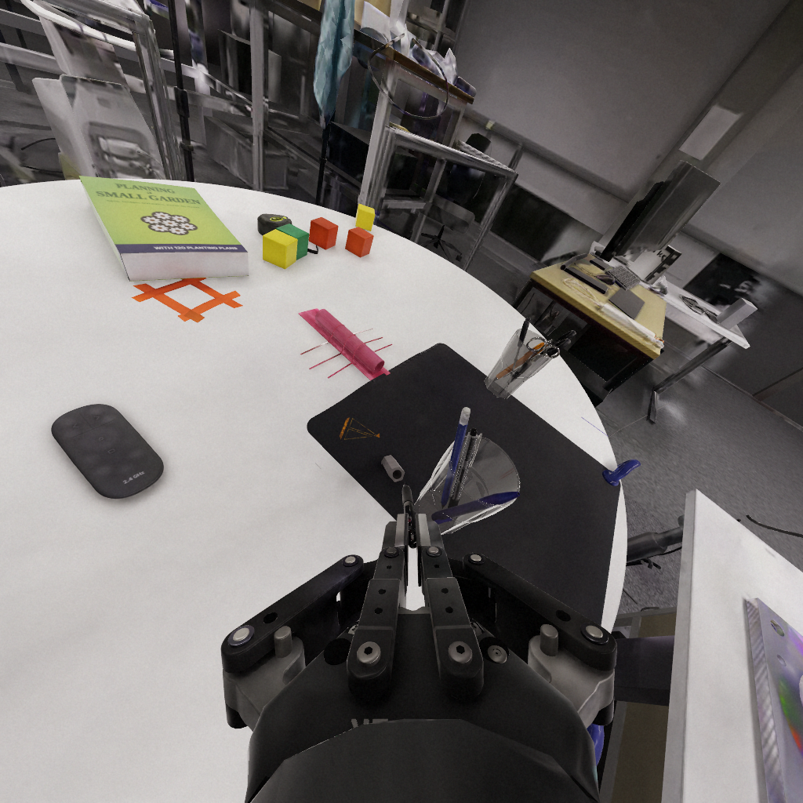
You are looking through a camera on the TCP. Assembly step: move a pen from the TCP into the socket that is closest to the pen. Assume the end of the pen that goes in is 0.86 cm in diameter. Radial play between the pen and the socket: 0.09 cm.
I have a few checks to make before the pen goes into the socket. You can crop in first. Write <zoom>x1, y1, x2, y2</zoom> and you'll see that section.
<zoom>350, 430, 450, 530</zoom>
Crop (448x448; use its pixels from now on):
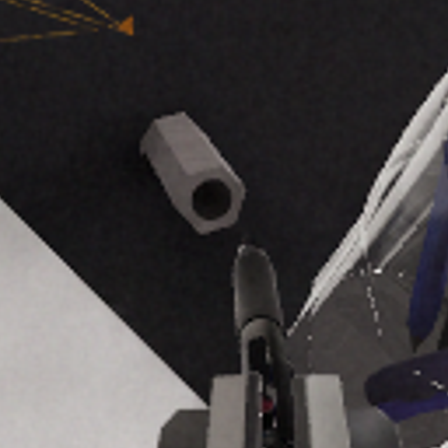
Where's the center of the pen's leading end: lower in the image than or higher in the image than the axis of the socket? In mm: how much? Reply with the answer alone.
1.4 mm lower
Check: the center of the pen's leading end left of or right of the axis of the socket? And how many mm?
3.8 mm right
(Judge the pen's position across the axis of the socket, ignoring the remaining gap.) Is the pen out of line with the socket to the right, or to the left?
right
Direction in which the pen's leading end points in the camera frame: [-0.02, 0.01, 1.00]
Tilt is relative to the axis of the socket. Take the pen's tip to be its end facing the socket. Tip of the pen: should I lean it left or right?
Left.
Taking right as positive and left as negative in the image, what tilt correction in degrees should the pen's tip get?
-11°
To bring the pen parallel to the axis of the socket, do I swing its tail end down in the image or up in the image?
Down
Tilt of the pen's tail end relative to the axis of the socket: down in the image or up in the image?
Up
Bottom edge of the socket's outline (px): [211, 220]
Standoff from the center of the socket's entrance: 25.7 mm
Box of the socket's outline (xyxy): [191, 179, 232, 220]
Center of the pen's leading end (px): [248, 237]
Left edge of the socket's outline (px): [191, 201]
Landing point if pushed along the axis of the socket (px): [226, 204]
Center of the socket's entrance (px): [211, 199]
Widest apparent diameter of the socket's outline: 42 px
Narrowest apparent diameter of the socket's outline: 39 px
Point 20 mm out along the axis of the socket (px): [227, 224]
